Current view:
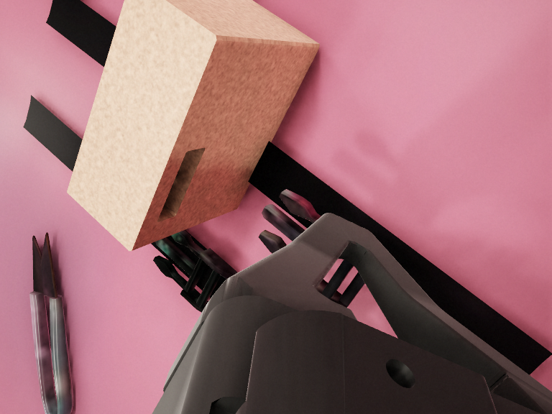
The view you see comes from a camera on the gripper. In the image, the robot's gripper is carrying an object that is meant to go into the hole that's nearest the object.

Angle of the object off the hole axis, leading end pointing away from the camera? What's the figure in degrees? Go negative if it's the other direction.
-1
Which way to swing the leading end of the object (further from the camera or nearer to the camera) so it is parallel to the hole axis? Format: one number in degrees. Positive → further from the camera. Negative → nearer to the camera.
+1
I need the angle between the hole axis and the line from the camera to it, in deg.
63°
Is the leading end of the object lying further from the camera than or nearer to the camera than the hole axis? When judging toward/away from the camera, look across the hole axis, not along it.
further
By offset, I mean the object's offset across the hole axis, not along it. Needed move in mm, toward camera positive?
15.4 mm
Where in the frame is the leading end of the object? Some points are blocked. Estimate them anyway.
(265, 208)
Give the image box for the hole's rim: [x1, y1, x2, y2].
[156, 147, 205, 222]
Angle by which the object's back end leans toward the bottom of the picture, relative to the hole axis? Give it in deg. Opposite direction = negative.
0
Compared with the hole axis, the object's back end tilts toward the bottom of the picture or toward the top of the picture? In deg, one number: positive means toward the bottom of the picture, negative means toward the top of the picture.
0
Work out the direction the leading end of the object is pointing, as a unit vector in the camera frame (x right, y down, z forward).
[-0.75, -0.60, 0.28]
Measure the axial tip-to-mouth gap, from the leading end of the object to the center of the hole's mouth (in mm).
18.1 mm
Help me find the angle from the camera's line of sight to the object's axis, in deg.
73°
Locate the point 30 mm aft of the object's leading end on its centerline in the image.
(345, 273)
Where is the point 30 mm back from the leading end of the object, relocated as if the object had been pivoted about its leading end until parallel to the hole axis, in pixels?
(345, 273)
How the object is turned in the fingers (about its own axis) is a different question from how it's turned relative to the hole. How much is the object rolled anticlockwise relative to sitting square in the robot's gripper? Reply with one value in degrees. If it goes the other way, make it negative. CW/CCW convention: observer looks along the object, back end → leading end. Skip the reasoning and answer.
+7
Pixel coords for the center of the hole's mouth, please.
(180, 185)
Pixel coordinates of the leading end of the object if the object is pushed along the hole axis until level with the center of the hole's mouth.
(221, 173)
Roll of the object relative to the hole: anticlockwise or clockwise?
anticlockwise
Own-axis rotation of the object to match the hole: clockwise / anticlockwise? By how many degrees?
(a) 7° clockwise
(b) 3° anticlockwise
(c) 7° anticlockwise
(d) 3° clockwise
a
